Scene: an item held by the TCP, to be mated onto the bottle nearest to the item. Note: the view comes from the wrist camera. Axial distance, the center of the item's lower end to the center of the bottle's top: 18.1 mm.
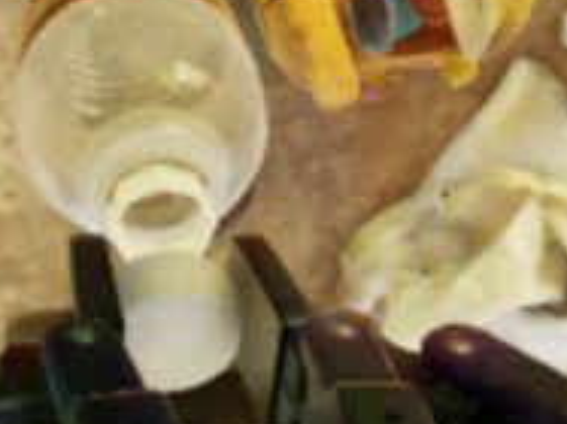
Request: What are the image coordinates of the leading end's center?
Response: x=165, y=307
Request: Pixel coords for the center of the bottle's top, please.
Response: x=163, y=228
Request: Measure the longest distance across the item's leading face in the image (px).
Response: 142 px
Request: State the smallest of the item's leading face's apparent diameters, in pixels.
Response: 108 px
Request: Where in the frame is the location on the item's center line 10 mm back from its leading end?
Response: x=172, y=341
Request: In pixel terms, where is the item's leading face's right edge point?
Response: x=235, y=293
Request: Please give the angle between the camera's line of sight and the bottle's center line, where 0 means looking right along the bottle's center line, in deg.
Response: 37°
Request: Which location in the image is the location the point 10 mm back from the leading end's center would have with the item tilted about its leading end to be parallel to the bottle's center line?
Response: x=171, y=342
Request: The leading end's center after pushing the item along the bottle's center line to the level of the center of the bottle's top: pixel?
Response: x=156, y=251
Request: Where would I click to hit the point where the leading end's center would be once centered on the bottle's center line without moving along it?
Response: x=173, y=284
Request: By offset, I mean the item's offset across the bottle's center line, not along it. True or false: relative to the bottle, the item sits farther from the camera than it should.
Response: True
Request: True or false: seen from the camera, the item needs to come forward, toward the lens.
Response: True
